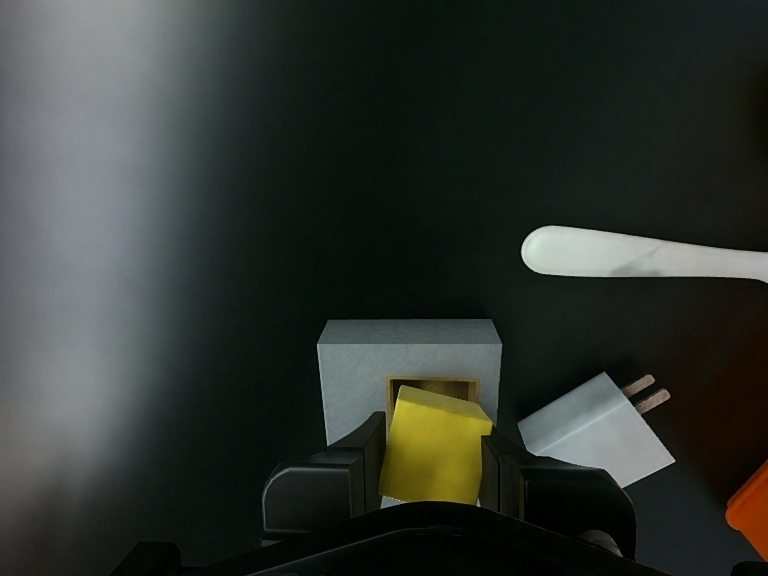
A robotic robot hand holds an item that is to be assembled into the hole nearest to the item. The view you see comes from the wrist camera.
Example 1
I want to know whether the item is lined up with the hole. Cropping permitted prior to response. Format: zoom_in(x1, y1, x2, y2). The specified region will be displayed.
zoom_in(340, 340, 570, 570)
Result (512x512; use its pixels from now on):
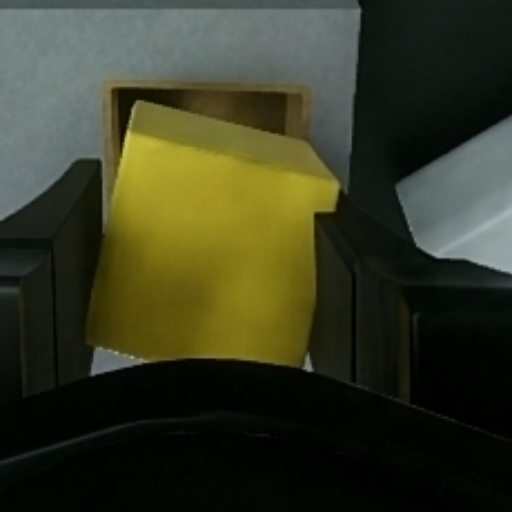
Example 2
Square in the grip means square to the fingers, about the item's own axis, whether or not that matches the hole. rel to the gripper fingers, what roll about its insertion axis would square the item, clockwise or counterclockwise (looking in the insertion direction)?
counterclockwise
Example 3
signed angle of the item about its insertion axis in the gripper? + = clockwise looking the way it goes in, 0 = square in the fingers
+13°
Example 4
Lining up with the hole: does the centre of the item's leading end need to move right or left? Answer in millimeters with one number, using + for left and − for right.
-1
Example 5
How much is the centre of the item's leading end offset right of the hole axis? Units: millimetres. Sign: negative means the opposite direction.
-1
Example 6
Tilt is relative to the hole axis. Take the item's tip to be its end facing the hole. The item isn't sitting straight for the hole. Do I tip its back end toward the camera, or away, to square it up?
Away
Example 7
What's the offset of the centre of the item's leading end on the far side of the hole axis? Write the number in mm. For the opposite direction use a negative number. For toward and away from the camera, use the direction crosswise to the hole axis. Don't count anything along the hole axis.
0
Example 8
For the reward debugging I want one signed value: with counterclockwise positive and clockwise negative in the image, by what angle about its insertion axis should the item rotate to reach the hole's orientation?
12°
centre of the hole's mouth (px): (205, 170)
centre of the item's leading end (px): (203, 208)
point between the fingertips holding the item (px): (203, 229)
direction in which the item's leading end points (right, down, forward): [0.08, 0.08, 0.99]
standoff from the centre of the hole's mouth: 12 mm
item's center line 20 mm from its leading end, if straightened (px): (208, 286)
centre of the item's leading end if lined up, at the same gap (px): (208, 208)
